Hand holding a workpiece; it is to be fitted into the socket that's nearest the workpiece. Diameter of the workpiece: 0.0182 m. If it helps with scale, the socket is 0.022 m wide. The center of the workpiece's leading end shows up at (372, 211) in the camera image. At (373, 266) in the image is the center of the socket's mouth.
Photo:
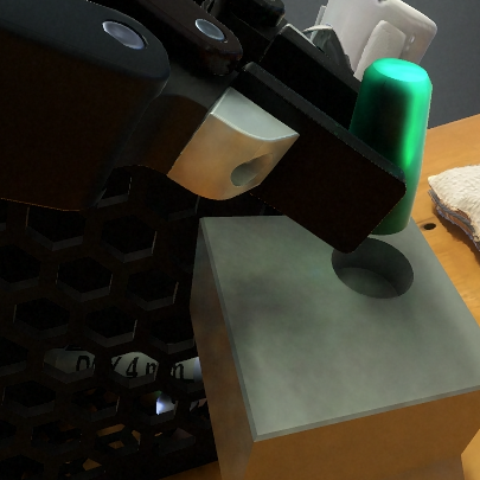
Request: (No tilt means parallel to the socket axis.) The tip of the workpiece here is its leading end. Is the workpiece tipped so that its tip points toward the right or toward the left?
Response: Its tip points toward the right.
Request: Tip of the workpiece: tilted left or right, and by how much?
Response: Right by 6°
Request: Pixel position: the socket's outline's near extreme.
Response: (363, 295)
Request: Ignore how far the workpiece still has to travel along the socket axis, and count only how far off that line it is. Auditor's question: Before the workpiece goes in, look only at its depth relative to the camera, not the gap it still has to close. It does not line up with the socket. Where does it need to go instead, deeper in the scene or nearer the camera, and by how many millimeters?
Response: Deeper in the scene, 1.7 mm
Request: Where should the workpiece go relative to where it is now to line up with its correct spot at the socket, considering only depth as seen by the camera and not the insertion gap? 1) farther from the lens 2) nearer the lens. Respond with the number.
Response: 1
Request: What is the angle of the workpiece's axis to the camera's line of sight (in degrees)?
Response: 55°
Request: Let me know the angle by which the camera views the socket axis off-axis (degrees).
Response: 49°
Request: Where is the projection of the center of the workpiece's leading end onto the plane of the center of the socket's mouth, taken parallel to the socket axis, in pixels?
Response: (354, 263)
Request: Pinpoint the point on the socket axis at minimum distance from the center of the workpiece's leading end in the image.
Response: (393, 214)
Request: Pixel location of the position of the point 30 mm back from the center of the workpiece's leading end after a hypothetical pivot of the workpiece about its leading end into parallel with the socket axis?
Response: (413, 96)
